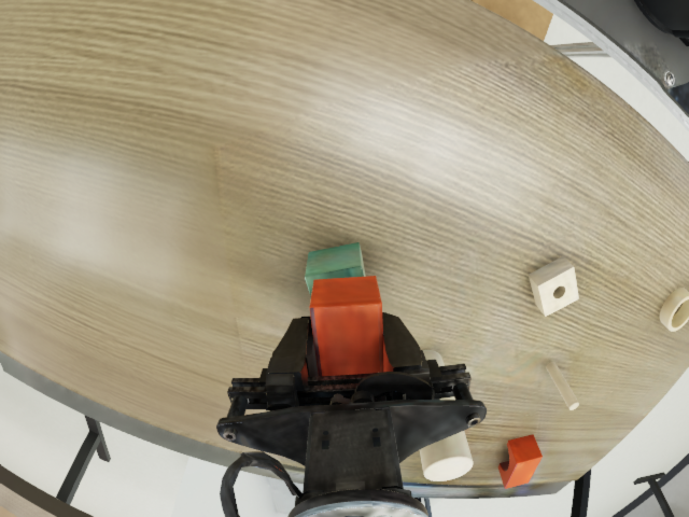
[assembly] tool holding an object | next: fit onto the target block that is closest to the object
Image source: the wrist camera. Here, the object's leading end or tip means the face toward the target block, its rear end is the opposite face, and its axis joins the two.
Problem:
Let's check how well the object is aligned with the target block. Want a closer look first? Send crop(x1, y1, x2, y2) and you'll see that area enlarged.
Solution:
crop(280, 210, 450, 380)
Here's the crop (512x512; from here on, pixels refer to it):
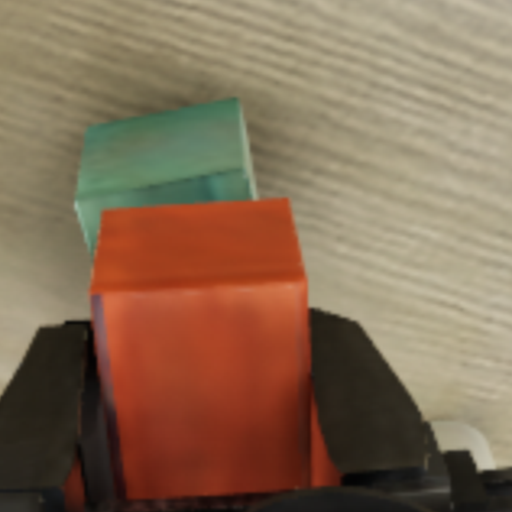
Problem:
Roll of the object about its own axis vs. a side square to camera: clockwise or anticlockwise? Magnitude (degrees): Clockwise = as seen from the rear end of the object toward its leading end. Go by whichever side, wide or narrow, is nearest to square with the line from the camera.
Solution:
2° anticlockwise
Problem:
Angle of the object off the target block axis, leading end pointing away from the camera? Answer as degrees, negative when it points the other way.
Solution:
9
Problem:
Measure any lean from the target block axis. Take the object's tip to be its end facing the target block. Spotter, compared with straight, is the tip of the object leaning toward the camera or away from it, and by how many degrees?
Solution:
Away from the camera, 9°
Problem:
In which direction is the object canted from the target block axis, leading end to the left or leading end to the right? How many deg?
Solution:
0°
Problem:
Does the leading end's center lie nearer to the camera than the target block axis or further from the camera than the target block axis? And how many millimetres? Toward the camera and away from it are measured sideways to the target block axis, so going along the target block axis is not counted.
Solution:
0.3 mm nearer
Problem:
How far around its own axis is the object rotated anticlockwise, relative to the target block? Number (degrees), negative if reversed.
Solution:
-9
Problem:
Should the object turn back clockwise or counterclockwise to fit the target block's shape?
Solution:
counterclockwise
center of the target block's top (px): [196, 322]
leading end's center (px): [207, 360]
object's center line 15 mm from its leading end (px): [209, 406]
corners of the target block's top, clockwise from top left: [71, 201], [247, 166], [305, 425], [154, 451]
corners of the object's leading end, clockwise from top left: [101, 208], [289, 195], [300, 490], [135, 501]
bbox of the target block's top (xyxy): [71, 166, 305, 451]
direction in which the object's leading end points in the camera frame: [-0.01, -0.32, 0.95]
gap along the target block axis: 11.7 mm
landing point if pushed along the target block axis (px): [206, 320]
